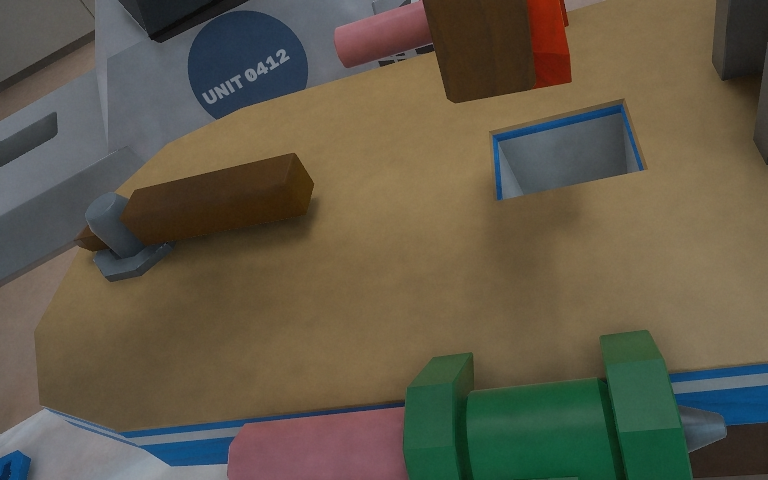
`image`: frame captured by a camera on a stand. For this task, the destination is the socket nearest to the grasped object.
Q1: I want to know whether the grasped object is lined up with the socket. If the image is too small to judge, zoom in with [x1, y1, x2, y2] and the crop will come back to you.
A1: [410, 30, 730, 350]
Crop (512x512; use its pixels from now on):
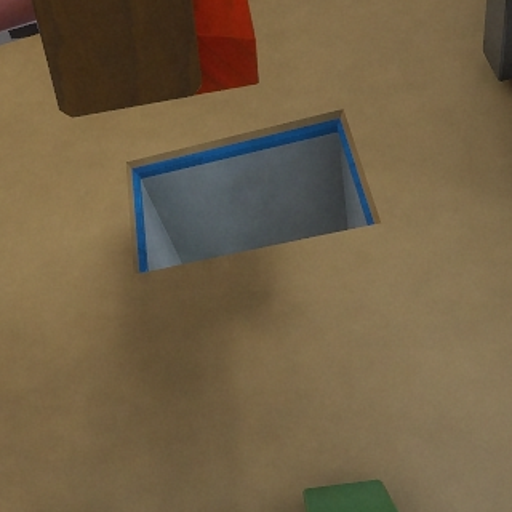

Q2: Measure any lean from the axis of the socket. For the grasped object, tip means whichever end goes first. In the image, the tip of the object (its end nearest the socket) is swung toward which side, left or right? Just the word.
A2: left

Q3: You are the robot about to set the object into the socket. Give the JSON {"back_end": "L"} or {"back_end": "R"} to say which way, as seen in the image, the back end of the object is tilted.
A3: {"back_end": "R"}

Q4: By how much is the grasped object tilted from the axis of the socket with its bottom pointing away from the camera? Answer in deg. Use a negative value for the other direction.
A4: 1.0

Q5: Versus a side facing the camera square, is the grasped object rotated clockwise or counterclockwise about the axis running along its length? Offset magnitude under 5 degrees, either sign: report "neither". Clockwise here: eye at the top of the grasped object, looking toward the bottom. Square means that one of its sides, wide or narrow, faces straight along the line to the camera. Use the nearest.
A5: neither

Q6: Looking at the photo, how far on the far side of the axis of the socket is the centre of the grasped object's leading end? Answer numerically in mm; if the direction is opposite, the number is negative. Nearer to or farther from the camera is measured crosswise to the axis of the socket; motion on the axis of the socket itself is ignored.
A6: -5.0

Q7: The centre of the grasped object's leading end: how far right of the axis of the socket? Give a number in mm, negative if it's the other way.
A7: -6.6

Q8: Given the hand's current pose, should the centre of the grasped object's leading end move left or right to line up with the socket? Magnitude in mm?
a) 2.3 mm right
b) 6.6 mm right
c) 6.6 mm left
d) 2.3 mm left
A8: b

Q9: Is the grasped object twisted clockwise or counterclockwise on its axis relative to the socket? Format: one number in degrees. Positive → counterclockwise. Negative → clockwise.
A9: -1.3
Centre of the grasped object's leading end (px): [155, 53]
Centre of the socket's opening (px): [241, 189]
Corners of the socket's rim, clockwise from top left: [127, 162], [341, 110], [378, 222], [135, 272]
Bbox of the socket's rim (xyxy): [127, 110, 378, 272]
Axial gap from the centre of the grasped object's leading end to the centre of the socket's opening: 28.5 mm
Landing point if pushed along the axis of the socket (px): [199, 224]
